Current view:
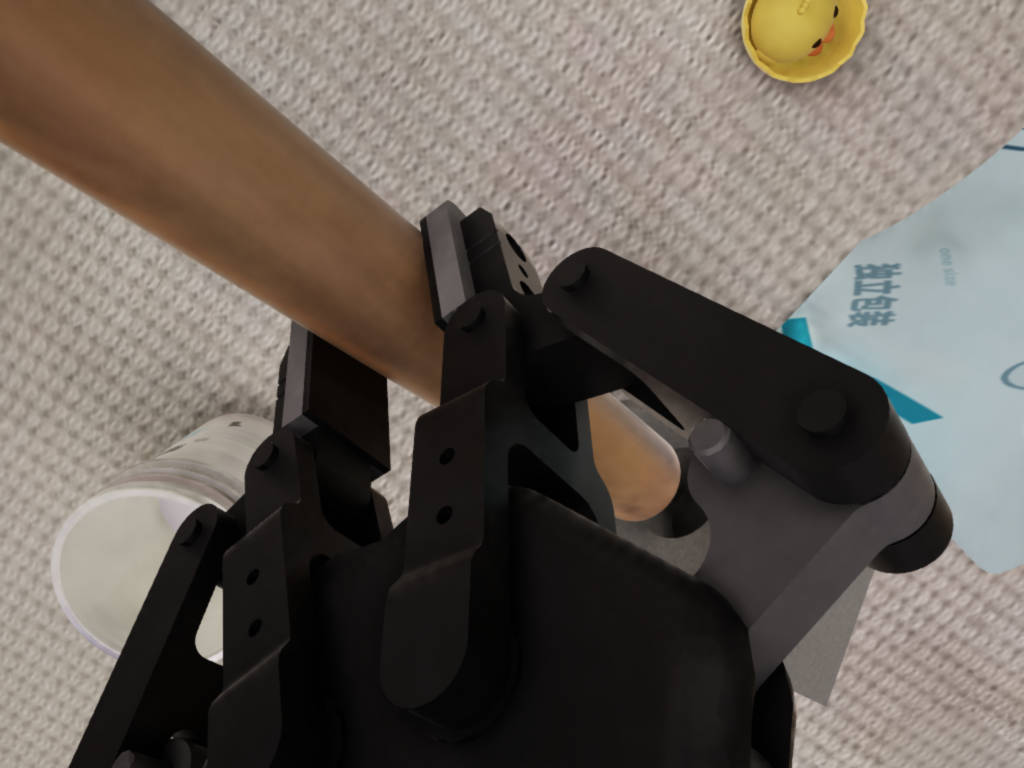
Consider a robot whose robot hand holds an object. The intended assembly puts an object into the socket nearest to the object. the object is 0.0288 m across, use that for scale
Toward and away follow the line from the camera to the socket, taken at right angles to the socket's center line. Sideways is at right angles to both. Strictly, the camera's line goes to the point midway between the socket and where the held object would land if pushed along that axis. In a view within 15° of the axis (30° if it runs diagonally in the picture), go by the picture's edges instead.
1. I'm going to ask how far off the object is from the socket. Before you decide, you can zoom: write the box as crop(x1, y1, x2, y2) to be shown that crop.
crop(560, 400, 800, 640)
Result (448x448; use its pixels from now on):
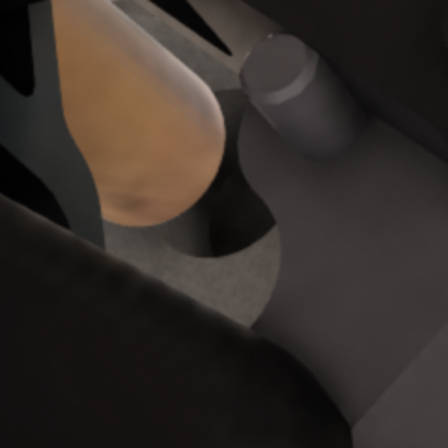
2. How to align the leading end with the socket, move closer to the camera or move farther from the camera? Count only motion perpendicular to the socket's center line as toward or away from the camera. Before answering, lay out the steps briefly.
Leading end at [147, 145], socket at [219, 171]
Gap along the axis ≈ 15.6 mm
Pushed straight in, it lands at [194, 178]
Its miss has a component of 16.2 px farther from the camera
Scale that way ≈ 4.68 px/mm
Offset = 16.2 / 4.68 = 3.5 mm
So: Closer
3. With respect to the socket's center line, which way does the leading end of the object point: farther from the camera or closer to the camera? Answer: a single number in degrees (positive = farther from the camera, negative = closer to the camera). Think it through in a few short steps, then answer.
Leading end at [147, 145]
30 mm back along its center line: [68, 88]
If it were straight, that would be at [45, 74]
The difference has a component of 25.0 px closer to the camera
At about 4.69 px/mm, that's 25.0 / 4.69 = 5.3 mm
Its tail end leans asin(5.3 / 30) = 10° that way, so its leading end points farther from the camera
So: 10
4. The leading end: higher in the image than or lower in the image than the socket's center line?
Lower
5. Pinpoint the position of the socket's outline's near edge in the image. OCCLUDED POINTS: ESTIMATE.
[282, 215]
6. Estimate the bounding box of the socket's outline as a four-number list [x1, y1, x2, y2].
[142, 88, 301, 257]
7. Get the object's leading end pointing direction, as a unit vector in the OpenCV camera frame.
[0.52, 0.38, 0.76]
